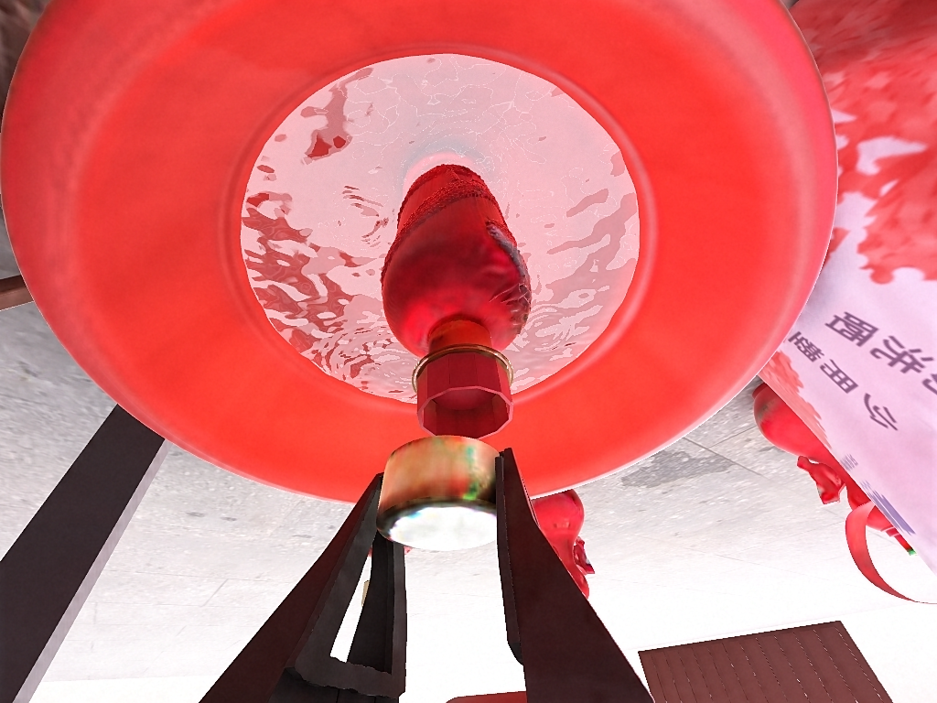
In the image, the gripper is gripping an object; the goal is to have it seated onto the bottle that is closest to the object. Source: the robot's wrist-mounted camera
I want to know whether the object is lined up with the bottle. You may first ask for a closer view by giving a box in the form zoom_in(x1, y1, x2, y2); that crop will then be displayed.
zoom_in(310, 330, 550, 570)
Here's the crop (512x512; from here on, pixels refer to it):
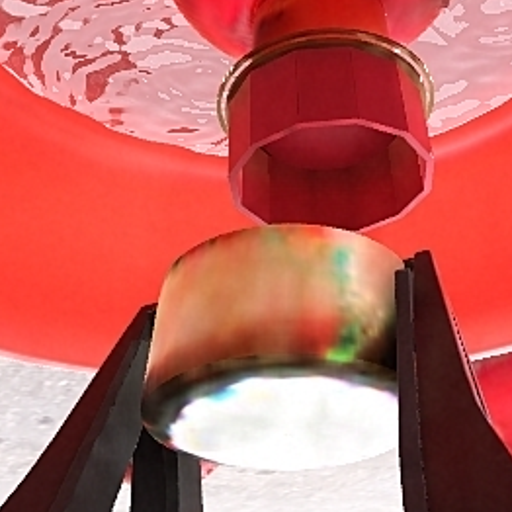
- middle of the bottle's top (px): [331, 184]
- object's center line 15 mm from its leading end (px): [288, 375]
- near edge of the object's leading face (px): [281, 221]
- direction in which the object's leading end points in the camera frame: [-0.05, -0.68, 0.73]
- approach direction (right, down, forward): [-0.08, -0.72, 0.69]
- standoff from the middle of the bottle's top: 18 mm
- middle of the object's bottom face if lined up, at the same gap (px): [339, 272]
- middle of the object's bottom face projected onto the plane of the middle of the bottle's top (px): [285, 205]
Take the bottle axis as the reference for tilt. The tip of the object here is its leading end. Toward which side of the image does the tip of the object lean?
Right
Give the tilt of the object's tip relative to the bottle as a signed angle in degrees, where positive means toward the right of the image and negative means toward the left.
+1.7°
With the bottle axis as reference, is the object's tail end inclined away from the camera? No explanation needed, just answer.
no
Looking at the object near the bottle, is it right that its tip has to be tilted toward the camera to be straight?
Yes
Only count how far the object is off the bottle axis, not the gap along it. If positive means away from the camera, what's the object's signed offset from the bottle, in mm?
+6 mm
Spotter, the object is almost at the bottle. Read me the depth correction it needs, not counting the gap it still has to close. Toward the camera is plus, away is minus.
+6 mm
